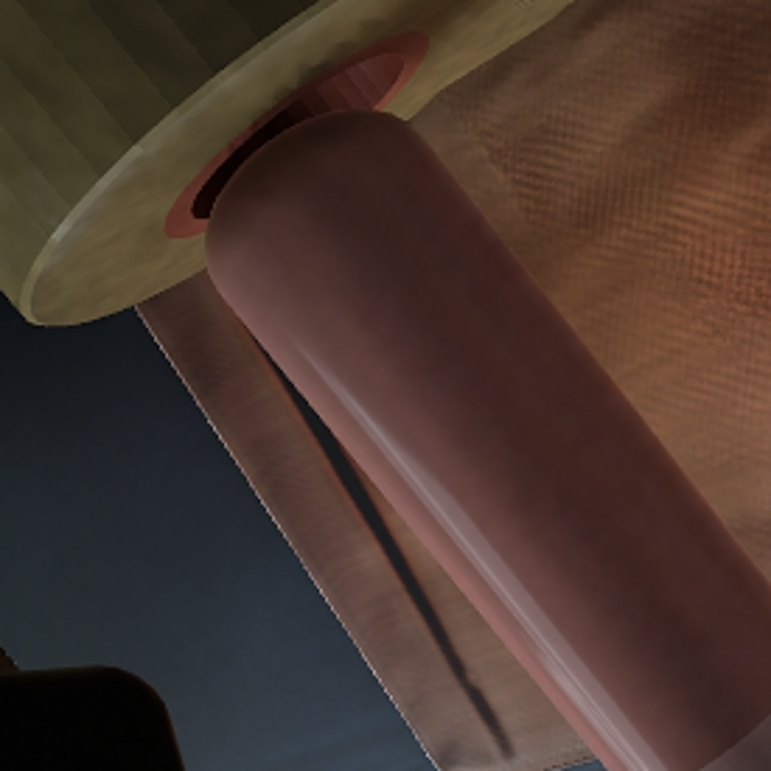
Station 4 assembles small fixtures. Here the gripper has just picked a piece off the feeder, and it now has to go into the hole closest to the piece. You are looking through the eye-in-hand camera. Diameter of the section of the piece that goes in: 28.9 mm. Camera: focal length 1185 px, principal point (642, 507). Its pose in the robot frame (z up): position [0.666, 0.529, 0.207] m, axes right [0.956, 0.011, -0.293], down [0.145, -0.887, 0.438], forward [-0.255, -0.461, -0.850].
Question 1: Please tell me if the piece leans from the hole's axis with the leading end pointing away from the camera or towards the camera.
away

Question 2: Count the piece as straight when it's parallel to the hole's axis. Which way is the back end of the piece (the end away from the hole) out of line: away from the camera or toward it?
Toward it

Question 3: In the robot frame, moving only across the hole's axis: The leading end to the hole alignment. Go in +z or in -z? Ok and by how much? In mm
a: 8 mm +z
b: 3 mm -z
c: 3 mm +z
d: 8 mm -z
d

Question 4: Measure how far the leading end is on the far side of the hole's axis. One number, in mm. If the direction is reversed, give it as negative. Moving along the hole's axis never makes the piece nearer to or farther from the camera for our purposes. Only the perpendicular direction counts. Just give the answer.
-8

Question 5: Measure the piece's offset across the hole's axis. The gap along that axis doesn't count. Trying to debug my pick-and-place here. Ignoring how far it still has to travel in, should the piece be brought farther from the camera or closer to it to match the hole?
Farther

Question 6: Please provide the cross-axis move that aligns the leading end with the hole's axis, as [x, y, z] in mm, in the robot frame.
[-0.9, -0.8, -8.3]

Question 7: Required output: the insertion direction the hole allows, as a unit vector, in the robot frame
[-0.64, 0.77, 0.00]
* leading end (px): (274, 153)
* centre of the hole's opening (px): (300, 138)
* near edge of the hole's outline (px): (281, 111)
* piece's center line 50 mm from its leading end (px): (550, 501)
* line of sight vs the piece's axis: 73°
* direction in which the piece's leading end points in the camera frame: [-0.61, -0.78, -0.11]
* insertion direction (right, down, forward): [-0.60, -0.78, -0.19]
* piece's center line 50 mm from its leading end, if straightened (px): (548, 499)
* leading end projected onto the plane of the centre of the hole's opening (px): (267, 144)
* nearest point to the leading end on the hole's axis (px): (307, 147)
